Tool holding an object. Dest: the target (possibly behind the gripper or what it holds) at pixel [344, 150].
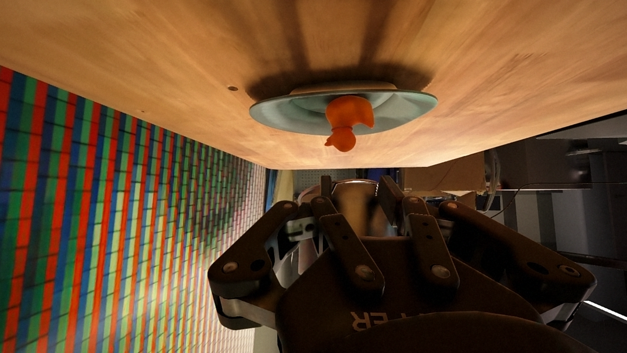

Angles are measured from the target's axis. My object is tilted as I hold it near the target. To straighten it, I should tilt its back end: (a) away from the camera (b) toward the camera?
a

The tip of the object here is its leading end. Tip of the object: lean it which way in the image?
Right

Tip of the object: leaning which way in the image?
Left
